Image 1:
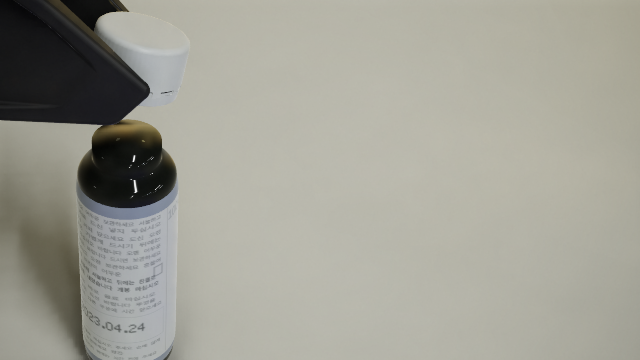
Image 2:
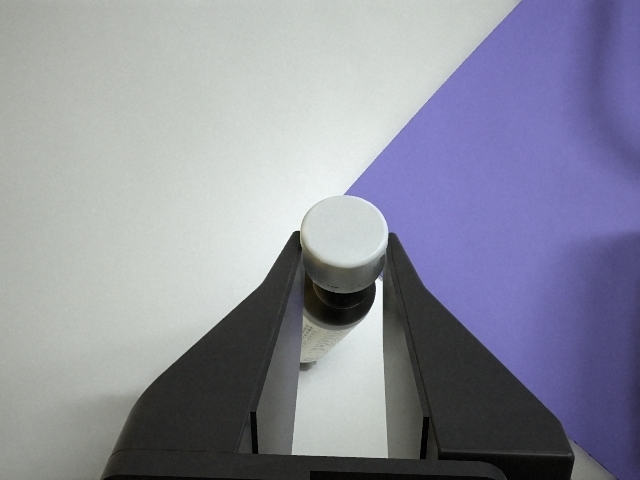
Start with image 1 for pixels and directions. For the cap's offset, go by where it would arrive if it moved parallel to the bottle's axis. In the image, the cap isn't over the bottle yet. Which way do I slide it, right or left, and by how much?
Left, 1.2 mm
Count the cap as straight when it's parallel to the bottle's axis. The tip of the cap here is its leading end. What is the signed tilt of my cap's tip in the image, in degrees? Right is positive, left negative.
-13°
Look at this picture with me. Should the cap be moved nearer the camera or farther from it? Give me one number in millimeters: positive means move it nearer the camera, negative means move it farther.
+3.2 mm
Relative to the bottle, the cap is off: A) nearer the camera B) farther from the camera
B
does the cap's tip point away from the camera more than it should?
no
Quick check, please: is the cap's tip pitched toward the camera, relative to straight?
Yes
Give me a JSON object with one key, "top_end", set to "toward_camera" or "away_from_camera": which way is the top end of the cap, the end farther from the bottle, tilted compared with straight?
{"top_end": "away_from_camera"}
